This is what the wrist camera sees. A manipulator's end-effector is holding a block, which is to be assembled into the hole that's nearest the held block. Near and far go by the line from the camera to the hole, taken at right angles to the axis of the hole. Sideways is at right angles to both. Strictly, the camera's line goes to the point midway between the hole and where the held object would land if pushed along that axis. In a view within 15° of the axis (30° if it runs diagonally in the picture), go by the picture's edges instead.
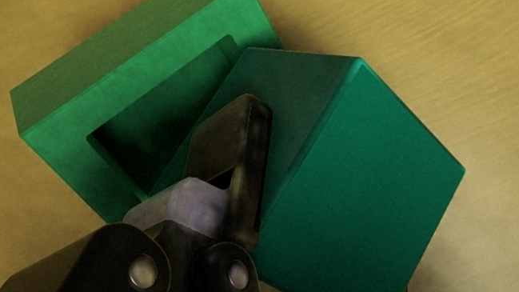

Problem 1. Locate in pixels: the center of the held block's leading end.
(259, 163)

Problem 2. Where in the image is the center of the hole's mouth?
(205, 145)

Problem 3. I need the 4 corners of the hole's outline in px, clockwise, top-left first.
(83, 137), (229, 32), (300, 151), (183, 247)

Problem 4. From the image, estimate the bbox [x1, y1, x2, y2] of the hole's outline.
[83, 32, 300, 247]

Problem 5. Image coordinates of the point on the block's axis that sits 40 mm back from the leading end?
(345, 200)

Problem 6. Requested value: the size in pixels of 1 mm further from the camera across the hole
2.7

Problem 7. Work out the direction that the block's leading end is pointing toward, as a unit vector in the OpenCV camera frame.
[-0.59, -0.15, 0.79]

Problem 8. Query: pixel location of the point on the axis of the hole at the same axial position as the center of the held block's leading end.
(227, 168)

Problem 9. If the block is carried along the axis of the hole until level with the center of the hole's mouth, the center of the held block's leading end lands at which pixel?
(235, 141)

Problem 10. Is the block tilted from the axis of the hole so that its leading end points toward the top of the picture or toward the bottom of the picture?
down

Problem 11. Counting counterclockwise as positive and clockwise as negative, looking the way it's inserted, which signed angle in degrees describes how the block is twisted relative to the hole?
16°

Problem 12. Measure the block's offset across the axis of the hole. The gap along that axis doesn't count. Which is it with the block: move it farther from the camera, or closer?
Move it closer to the camera, 6.9 mm.

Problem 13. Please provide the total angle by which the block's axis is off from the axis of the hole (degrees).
11°
